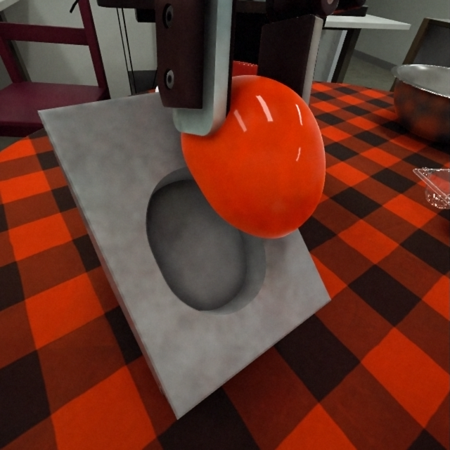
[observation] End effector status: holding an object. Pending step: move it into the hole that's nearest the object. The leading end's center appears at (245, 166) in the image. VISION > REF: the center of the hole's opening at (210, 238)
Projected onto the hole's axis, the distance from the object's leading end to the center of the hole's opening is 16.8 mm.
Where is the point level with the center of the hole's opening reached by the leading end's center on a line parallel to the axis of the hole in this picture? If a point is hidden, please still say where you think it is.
(227, 181)
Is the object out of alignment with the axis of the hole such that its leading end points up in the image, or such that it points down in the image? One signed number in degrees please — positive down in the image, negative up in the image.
9
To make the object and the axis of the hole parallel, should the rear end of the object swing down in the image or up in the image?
down
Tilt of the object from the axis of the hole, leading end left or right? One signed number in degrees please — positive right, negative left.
1
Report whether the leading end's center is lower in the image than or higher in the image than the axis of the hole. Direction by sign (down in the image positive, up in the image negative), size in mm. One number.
-25.8
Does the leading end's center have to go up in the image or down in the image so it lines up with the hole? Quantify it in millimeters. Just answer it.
down, 25.8 mm
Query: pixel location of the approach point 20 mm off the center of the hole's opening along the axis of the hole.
(231, 229)
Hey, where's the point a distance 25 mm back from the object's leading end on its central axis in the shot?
(282, 121)
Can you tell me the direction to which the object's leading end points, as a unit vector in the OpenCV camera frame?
[-0.37, 0.34, 0.86]
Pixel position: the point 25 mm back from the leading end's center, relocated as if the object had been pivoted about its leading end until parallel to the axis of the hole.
(285, 132)
